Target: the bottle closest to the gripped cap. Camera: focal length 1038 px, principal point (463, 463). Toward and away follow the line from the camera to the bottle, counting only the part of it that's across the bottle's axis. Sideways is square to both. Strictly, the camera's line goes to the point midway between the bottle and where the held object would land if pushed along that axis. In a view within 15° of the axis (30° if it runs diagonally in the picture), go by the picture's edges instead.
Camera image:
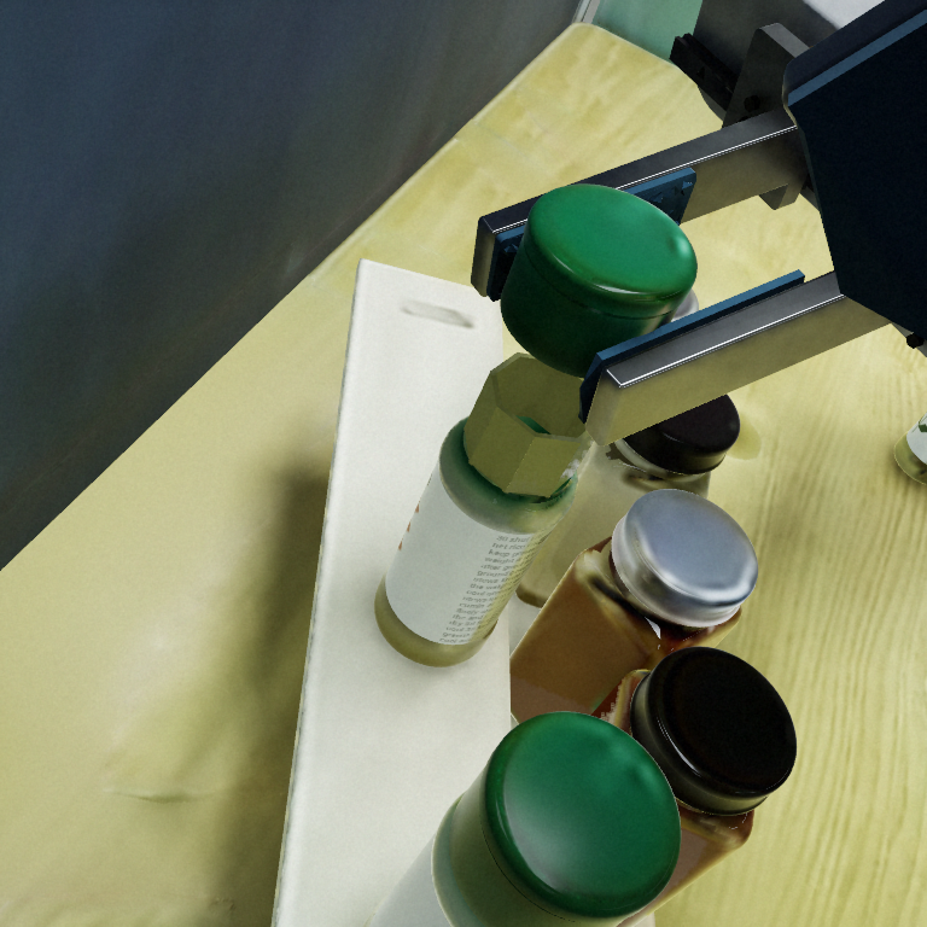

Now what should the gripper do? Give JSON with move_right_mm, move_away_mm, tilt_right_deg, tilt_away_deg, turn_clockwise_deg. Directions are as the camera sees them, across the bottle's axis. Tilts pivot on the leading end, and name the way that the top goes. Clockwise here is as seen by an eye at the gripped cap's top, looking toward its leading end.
{"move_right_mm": 2.0, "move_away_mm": 3.2, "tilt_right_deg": 2, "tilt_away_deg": 3, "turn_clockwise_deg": 0}

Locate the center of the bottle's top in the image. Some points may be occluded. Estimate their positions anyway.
(548, 396)

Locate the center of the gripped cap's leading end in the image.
(577, 322)

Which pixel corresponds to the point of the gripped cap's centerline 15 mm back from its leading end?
(602, 268)

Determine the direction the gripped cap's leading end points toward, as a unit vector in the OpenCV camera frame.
[-0.25, 0.62, 0.74]

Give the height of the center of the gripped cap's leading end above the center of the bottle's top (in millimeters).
24.4 mm

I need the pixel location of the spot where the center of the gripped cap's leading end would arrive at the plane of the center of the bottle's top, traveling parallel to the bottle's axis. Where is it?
(536, 400)

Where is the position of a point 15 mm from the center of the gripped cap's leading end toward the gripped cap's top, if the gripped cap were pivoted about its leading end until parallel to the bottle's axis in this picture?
(606, 267)

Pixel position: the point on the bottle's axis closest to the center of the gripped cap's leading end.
(590, 318)
